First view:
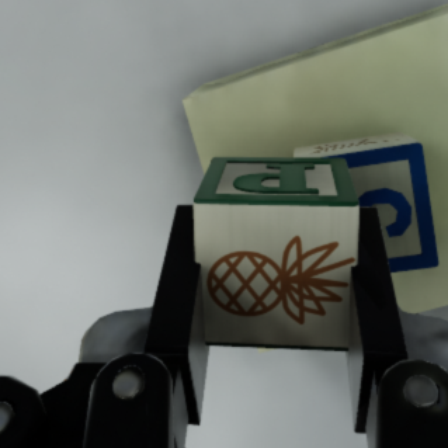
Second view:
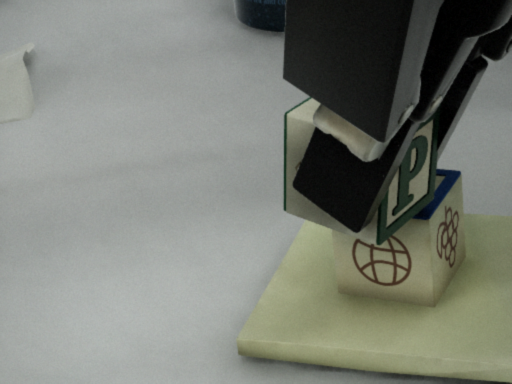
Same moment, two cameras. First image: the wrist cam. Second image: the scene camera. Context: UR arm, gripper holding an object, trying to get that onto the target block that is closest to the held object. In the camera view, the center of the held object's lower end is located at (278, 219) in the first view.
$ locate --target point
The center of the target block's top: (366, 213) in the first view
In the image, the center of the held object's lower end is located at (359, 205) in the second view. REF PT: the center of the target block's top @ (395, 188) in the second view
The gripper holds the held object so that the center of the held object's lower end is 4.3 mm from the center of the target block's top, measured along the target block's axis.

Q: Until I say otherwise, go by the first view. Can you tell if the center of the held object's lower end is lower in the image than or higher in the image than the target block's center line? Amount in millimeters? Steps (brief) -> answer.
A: Leading end at (278, 219), target block at (366, 213)
Gap along the axis ≈ 4.3 mm
Pushed straight on, it lands at (278, 215)
Its miss has a component of 3.3 px toward the bottom of the picture
Scale that way ≈ 4.2 px/mm
Offset = 3.3 / 4.2 = 0.8 mm
Answer: 0.8 mm lower

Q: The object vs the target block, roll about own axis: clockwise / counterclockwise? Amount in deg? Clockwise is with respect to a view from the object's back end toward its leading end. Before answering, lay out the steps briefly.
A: Across its leading end, its midline runs from (214, 218) to (343, 220)
Matched to the target block, that would run from (215, 228) to (342, 209)
So it's rolled about 10° clockwise
Answer: 10 degrees clockwise

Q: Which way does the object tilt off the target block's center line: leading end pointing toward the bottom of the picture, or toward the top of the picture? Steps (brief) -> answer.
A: Leading end at (278, 219)
20 mm back along its center line: (276, 255)
If it were straight, that would be at (274, 242)
The difference has a component of 14.0 px toward the bottom of the picture
At about 4.96 px/mm, that's 14.0 / 4.96 = 2.8 mm
Its back end leans asin(2.8 / 20) = 8° that way, so its leading end points toward the top of the picture
Answer: Up
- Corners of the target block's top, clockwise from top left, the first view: (292, 161), (422, 140), (440, 267), (313, 283)
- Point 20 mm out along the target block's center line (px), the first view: (377, 235)
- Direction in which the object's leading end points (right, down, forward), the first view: [0.10, -0.25, 0.96]
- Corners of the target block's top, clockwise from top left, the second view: (366, 162), (462, 170), (429, 217), (327, 206)
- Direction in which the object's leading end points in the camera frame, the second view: [0.01, 0.86, 0.50]
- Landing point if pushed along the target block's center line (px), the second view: (360, 220)

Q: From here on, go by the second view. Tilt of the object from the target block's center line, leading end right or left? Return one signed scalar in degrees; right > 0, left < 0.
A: -7

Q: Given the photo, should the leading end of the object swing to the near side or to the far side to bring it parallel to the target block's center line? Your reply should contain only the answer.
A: Near side

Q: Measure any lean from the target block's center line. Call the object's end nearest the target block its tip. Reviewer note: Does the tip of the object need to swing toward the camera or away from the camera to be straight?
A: The tip needs to swing 4° toward the camera.
